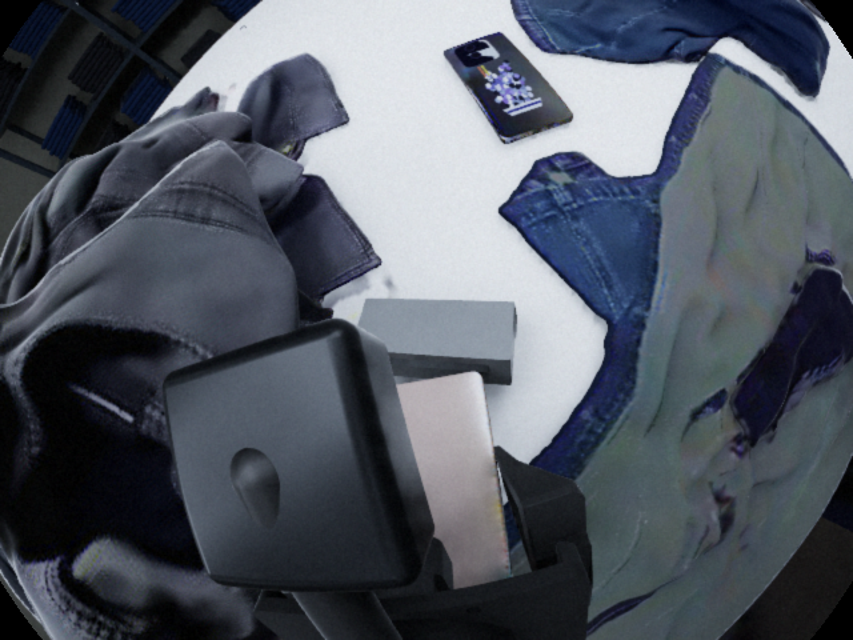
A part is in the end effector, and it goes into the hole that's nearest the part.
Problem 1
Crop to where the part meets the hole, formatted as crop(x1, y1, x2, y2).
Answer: crop(330, 310, 590, 570)
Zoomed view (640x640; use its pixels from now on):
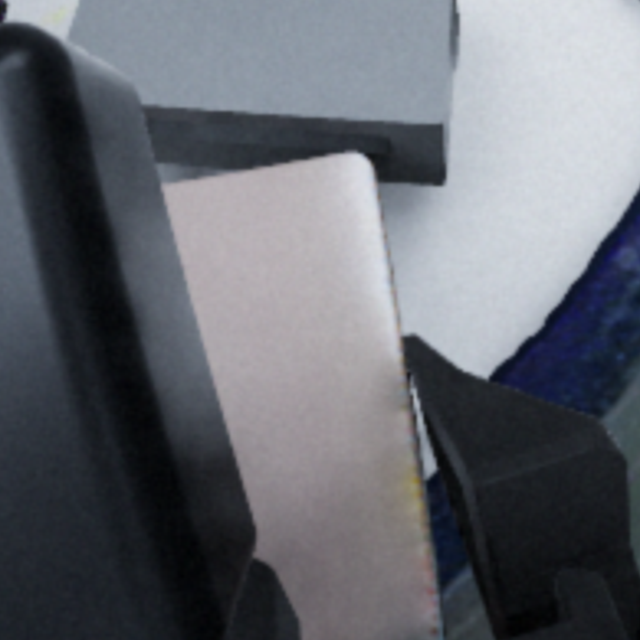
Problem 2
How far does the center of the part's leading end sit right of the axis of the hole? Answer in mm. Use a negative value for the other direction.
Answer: -2.4
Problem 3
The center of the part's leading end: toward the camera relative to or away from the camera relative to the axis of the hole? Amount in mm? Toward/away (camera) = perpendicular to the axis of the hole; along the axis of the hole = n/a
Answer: Hard to tell from this view: probably between 7.0 mm toward and 4.0 mm away. A closer look or another angle would help.
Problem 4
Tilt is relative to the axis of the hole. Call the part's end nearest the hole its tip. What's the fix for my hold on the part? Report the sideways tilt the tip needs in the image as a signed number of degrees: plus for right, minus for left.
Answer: 14.9°
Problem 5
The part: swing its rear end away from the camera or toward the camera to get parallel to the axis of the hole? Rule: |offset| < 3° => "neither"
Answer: away
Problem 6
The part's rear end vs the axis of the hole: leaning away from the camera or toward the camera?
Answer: toward
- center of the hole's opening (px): (249, 135)
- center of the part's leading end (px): (231, 178)
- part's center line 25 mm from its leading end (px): (240, 275)
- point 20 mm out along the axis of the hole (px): (234, 210)
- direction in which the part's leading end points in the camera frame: [-0.09, -0.83, 0.55]
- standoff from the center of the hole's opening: 12.5 mm
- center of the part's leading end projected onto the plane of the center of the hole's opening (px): (240, 131)
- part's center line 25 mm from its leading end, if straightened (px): (211, 276)
